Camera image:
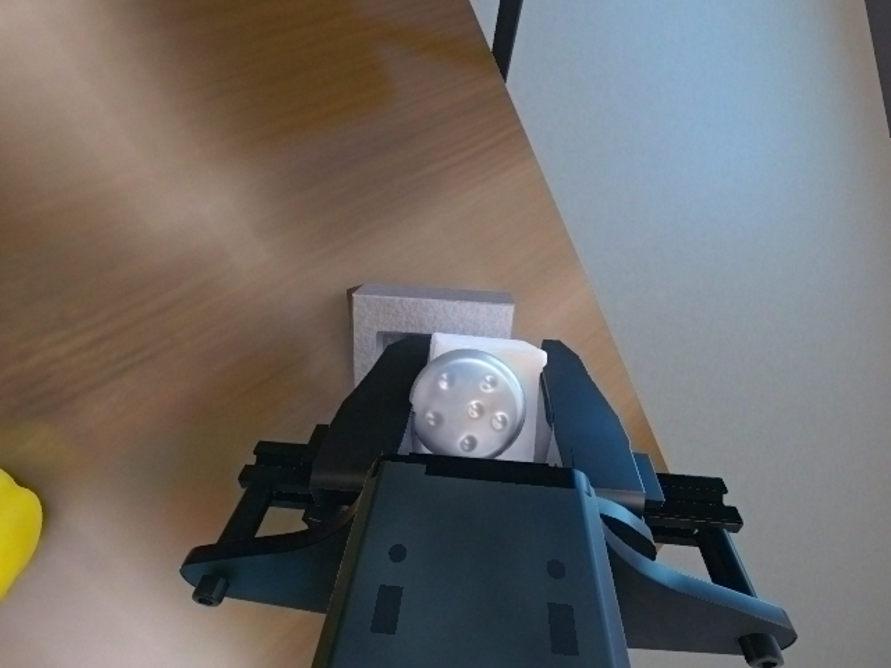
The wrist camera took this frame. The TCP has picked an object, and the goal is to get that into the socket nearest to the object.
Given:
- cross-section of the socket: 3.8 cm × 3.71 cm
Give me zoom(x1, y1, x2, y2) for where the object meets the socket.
zoom(260, 200, 660, 600)
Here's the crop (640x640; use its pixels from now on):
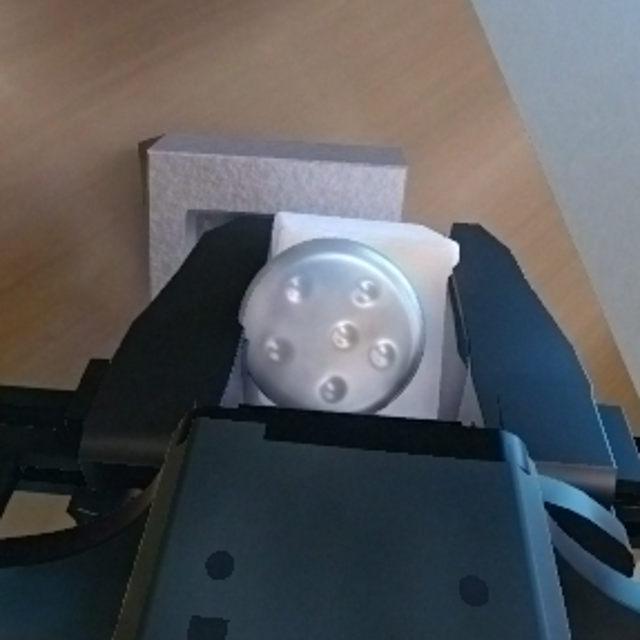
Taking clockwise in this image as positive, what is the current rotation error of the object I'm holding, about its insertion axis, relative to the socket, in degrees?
+2°
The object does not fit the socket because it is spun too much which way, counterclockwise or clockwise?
clockwise
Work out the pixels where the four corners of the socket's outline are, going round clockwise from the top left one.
[182, 208], [339, 218], [329, 356], [182, 345]
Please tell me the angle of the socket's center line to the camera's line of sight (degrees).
24
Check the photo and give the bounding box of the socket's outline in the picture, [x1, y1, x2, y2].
[182, 208, 339, 356]
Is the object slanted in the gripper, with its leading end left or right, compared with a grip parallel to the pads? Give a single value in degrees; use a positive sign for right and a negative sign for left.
-3
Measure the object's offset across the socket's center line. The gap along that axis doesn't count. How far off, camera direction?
4.0 mm too close to the camera.
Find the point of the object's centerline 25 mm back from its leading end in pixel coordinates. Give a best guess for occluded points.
[345, 305]
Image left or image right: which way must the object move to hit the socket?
Image left
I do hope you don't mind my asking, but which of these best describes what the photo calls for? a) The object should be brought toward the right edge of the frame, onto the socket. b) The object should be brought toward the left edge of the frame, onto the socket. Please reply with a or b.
b
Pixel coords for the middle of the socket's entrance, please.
[258, 284]
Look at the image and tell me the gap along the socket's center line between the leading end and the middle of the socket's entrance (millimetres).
7.7
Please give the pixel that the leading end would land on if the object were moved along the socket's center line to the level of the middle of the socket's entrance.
[340, 278]
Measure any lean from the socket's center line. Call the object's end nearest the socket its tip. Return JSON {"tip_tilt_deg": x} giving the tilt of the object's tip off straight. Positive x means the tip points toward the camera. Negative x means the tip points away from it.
{"tip_tilt_deg": -18}
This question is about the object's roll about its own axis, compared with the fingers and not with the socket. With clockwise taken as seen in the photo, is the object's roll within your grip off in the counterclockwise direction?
No
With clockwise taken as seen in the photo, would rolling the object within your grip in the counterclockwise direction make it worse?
No
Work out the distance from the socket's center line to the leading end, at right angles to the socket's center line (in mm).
20.3
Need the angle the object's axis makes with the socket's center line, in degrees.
18
